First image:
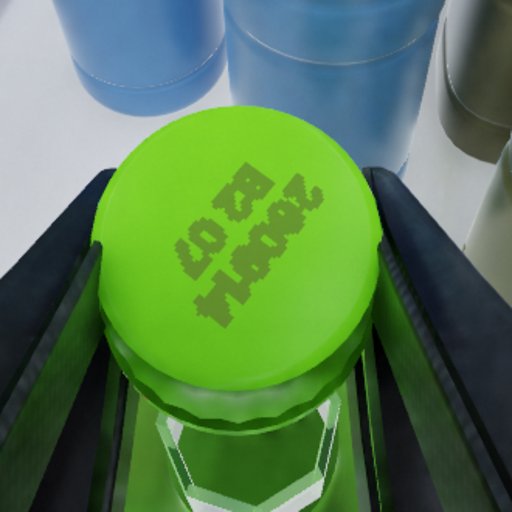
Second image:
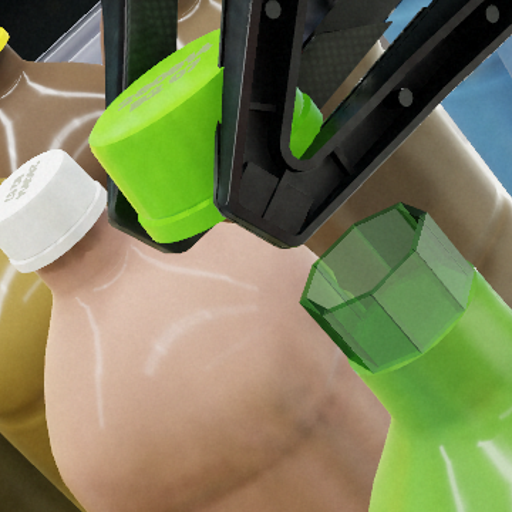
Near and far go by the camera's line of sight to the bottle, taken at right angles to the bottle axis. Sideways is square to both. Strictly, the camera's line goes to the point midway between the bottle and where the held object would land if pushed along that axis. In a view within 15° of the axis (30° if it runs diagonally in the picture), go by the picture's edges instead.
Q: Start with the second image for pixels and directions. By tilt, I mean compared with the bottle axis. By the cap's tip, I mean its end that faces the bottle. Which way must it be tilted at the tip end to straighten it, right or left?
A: right
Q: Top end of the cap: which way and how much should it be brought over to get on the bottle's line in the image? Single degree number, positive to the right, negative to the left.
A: -4°
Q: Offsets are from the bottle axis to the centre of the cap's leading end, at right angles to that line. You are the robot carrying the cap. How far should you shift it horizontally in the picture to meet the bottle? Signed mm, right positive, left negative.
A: +6.6 mm
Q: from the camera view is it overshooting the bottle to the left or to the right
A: to the left
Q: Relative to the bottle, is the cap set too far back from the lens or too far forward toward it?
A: Too far forward toward the lens, 3.6 mm.
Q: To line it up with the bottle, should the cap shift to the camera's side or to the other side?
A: the other side
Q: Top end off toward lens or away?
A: away
